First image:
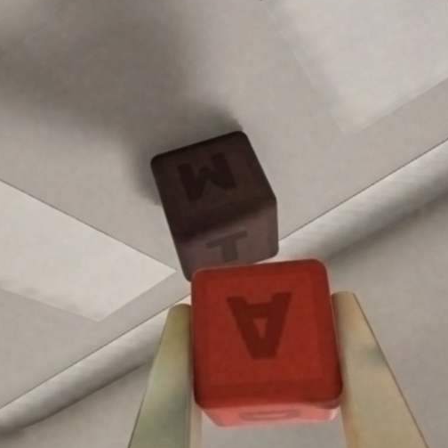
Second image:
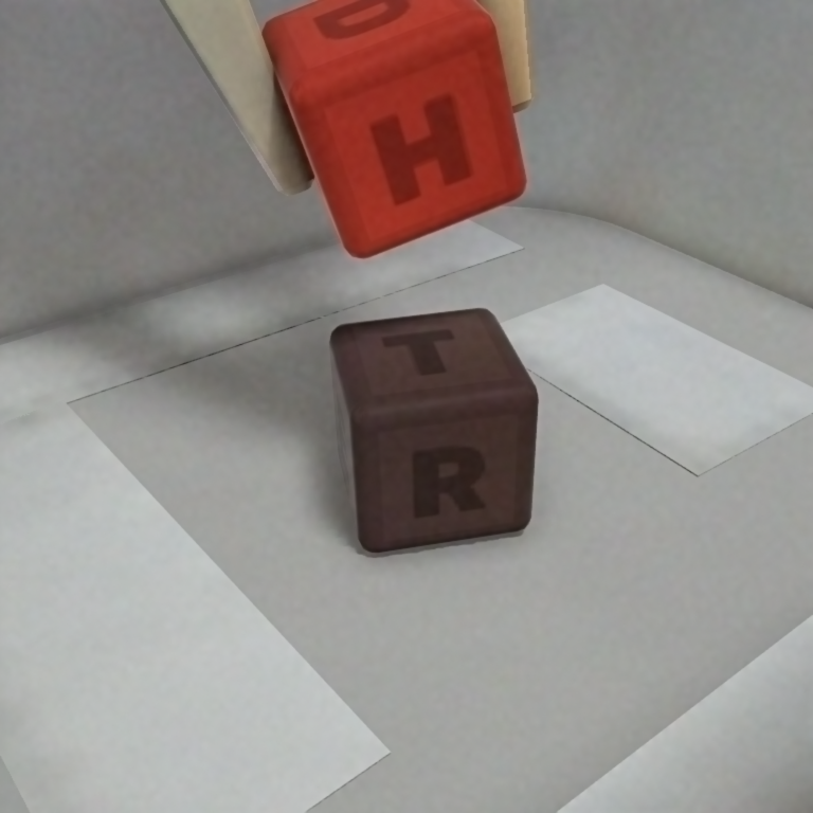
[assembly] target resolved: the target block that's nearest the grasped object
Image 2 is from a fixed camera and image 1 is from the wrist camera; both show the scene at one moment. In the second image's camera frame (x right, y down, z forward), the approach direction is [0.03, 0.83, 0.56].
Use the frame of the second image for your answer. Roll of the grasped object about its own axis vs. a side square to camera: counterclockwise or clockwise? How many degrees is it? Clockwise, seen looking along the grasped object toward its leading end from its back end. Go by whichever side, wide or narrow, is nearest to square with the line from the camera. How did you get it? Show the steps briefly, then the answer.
Across its leading end, its midline runs from (336, 223) to (500, 159)
Square to the camera, that would run from (335, 217) to (503, 164)
So it's rolled about 7° counterclockwise
Answer: counterclockwise, 7°
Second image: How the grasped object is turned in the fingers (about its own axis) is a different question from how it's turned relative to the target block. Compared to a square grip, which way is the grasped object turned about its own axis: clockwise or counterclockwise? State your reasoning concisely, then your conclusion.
Across its leading end, its midline runs from (336, 223) to (500, 159)
Square in the fingers, that would run from (336, 222) to (500, 160)
So it's rolled about 2° counterclockwise
Answer: counterclockwise
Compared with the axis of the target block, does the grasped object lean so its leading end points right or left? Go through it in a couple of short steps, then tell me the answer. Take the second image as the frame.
Leading end at (418, 191)
30 mm back along its center line: (373, 39)
If it were straight, that would be at (415, 22)
The difference has a component of 41.6 px left
At about 5.94 px/mm, that's 41.6 / 5.94 = 7.0 mm
Its back end leans asin(7.0 / 30) = 13° that way, so its leading end points right
Answer: right
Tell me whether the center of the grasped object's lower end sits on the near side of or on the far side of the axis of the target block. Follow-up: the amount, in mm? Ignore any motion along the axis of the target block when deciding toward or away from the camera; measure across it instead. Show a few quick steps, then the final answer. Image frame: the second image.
The second image: leading end at (418, 191), target block at (428, 351)
The first image: leading end at (260, 283), target block at (231, 247)
Let g be the gap along the axis, d the offset away from the second image's camera, and s the offset to the right in the second image
s ≈ -1.3 mm
In the second image it looks 30.0 mm out along the axis: 0.86 g + 0.51 d = 30.0
In the first image it looks 12.1 mm out along the axis: 0.85 g - 0.5 d + 0.16 s = 12.1
Solving: g = 24.6 mm, d = 17.3 mm
Answer: far side, 17.3 mm
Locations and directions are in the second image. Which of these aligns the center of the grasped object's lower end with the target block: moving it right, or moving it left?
right
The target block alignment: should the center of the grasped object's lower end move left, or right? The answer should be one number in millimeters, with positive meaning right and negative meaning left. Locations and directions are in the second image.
1.3
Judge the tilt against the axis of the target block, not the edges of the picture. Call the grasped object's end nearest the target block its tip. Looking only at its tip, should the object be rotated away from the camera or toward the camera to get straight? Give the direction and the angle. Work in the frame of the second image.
Toward the camera, 10°
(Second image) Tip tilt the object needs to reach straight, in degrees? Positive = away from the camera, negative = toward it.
-10°
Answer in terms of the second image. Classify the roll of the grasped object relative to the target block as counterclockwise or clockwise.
counterclockwise
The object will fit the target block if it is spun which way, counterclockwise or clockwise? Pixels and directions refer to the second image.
clockwise
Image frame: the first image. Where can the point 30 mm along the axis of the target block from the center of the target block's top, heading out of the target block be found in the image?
(262, 330)
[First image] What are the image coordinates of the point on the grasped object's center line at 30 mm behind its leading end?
(270, 397)
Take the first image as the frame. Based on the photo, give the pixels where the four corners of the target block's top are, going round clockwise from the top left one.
(175, 235), (277, 203), (279, 258), (190, 286)
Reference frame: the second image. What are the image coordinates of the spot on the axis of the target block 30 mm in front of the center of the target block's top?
(425, 198)
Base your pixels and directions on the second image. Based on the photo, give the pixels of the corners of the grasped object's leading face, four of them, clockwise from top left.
(319, 183), (472, 124), (531, 200), (356, 268)
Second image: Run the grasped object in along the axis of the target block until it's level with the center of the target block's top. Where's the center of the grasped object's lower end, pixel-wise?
(420, 307)
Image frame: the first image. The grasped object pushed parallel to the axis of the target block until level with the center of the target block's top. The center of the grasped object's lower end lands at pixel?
(233, 215)
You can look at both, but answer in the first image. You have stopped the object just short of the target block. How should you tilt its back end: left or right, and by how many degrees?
Right, 16°
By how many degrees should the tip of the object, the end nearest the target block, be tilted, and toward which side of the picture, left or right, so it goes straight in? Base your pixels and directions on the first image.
16° to the left
